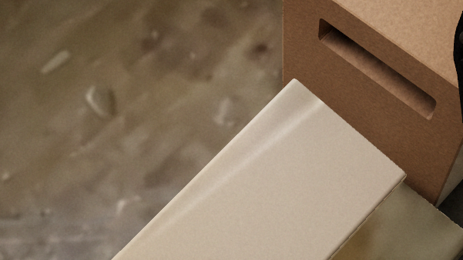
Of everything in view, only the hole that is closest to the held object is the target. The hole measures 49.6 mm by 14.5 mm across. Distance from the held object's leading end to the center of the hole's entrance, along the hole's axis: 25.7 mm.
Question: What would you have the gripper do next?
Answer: Swing the held object's tail end 4° nearer to the camera, pivoting on its leading end. Roll it 8° anticlockwise, as seen from its tail end. Shift the held object 8.0 mm to the left and 5.6 mm further from the camera. Then push it straight in.
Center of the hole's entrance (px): (374, 68)
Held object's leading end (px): (347, 130)
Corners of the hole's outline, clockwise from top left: (319, 16), (437, 100), (430, 121), (318, 39)
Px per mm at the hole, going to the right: 3.0
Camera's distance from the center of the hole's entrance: 28.4 cm
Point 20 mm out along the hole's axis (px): (335, 107)
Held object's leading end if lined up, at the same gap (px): (324, 118)
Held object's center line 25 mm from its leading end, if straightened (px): (295, 183)
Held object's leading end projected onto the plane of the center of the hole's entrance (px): (397, 79)
